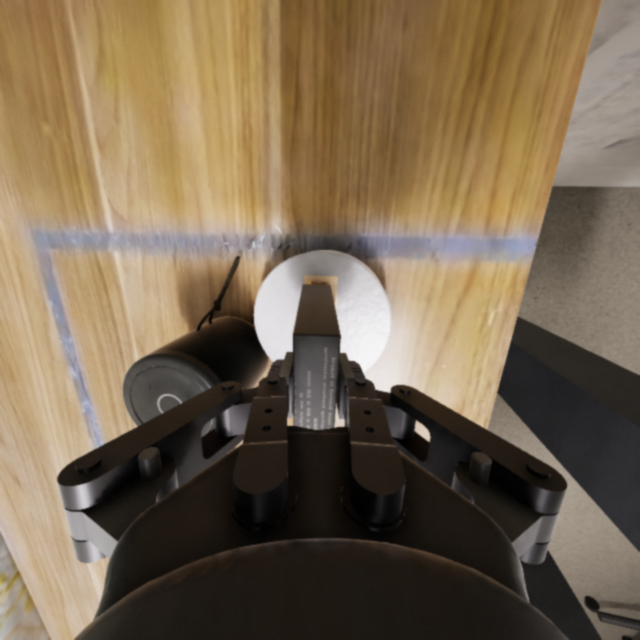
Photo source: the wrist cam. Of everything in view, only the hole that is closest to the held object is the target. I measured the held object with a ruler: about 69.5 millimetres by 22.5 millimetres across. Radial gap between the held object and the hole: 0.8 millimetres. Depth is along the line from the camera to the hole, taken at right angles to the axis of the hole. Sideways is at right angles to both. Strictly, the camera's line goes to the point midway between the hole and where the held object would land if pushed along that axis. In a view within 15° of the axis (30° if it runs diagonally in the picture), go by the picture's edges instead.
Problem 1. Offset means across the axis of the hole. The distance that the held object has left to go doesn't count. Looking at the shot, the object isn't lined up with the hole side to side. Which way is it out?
Left

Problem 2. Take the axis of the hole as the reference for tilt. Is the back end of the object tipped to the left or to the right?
right

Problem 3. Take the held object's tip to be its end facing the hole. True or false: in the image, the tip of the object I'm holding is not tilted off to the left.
False

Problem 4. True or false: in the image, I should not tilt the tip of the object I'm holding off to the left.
True
